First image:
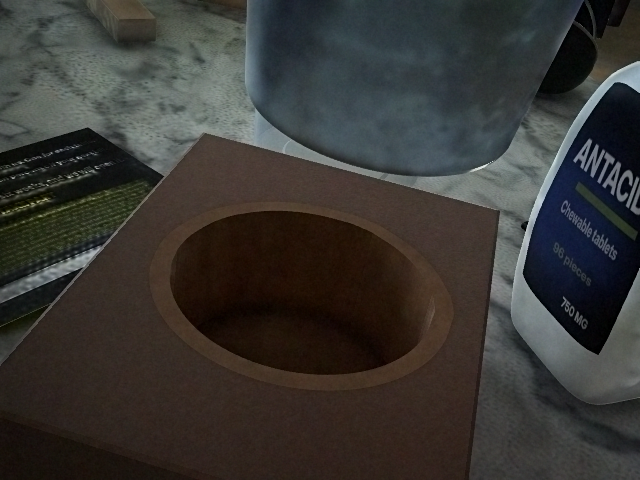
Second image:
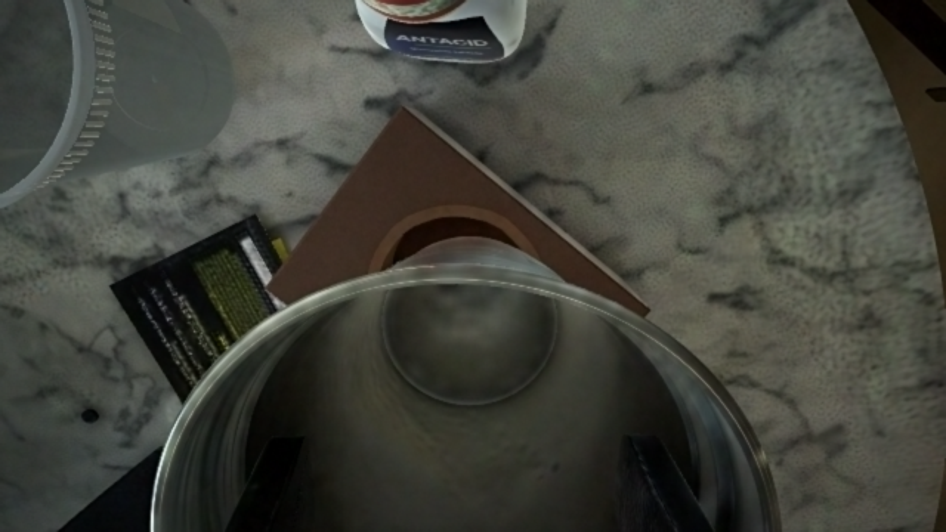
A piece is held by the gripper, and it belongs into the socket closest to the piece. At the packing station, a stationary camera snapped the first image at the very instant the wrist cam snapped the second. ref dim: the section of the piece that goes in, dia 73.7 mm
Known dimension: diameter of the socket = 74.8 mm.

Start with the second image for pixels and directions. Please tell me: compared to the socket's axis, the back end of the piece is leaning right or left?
Right
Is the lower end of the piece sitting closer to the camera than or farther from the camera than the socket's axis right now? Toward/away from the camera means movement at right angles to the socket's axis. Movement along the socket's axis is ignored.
Closer
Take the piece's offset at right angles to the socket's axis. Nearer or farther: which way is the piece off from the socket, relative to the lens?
Nearer
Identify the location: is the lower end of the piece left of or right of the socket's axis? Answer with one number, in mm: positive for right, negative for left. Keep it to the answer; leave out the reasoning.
7.8
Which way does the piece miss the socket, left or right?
right
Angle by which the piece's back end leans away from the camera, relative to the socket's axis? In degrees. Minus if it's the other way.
0
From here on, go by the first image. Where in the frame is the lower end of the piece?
(379, 112)
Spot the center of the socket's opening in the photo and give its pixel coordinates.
(304, 282)
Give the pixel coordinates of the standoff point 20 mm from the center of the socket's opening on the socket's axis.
(316, 222)
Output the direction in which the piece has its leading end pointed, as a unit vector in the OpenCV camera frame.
[-0.18, 0.81, 0.56]
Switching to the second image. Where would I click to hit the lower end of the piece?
(471, 320)
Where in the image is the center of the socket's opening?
(456, 294)
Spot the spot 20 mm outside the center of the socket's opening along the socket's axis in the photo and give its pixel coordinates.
(453, 306)
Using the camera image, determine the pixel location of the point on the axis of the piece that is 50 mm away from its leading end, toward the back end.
(470, 377)
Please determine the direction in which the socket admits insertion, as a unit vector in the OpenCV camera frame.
[0.03, -0.23, 0.97]
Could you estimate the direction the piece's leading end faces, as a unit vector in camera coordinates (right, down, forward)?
[0.00, -0.22, 0.97]
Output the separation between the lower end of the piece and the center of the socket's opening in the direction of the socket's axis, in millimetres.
56.6 mm
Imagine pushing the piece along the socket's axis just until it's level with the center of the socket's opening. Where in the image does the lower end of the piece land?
(475, 281)
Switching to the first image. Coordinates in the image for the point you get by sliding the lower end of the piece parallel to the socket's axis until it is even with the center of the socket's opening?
(337, 298)
